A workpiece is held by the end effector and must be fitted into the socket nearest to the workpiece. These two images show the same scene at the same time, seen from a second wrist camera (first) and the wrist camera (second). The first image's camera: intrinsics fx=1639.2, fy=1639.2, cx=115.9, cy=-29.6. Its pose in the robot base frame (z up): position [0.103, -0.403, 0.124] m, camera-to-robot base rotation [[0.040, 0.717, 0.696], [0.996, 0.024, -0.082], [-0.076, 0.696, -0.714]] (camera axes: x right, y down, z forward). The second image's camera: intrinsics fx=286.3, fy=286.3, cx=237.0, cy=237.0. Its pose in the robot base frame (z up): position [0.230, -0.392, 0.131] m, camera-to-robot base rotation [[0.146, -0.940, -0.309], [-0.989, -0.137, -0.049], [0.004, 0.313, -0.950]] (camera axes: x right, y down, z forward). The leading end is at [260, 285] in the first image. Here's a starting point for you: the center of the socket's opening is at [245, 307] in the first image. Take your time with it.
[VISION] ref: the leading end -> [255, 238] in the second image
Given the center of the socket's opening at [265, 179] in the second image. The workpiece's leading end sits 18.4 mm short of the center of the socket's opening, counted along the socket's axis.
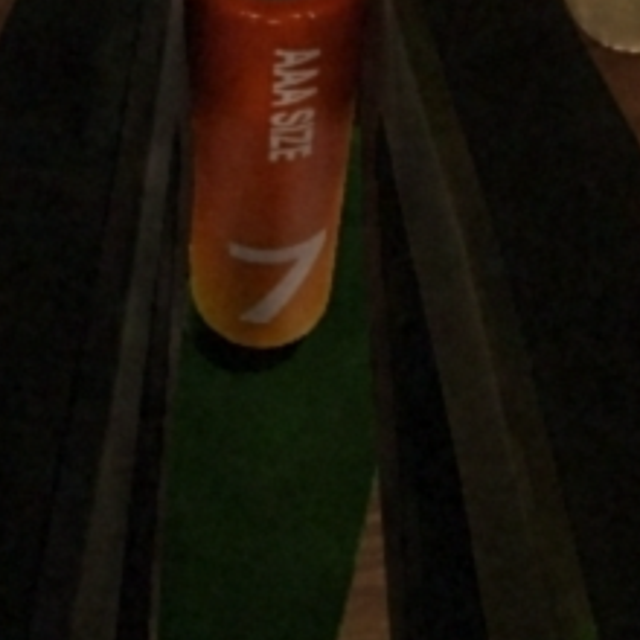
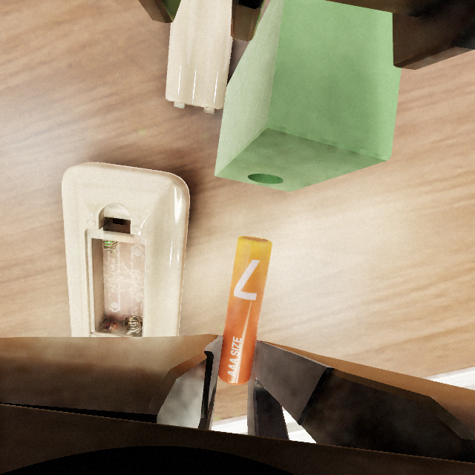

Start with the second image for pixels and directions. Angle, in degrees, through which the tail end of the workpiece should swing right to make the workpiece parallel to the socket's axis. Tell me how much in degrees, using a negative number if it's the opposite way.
1
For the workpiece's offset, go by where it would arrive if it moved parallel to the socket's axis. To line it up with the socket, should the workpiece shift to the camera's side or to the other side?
the other side
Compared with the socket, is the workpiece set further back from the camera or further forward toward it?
Further forward
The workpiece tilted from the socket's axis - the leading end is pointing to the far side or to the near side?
Near side
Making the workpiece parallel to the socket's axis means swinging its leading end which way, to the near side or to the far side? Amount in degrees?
Far side, 10 deg
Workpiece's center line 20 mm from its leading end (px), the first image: [267, 152]
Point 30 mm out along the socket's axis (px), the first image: [248, 200]
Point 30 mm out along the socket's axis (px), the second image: [252, 278]
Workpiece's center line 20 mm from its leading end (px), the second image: [244, 304]
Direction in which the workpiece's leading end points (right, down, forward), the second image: [0.15, -0.98, -0.14]
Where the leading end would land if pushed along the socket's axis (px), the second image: [263, 176]
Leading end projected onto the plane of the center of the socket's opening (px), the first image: [256, 342]
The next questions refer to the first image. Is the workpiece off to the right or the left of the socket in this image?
The right
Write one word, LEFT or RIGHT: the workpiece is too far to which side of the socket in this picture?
RIGHT
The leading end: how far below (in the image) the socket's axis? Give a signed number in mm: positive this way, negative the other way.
2.9
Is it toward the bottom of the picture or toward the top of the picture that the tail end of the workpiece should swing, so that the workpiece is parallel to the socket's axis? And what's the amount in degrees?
Down, 10 deg
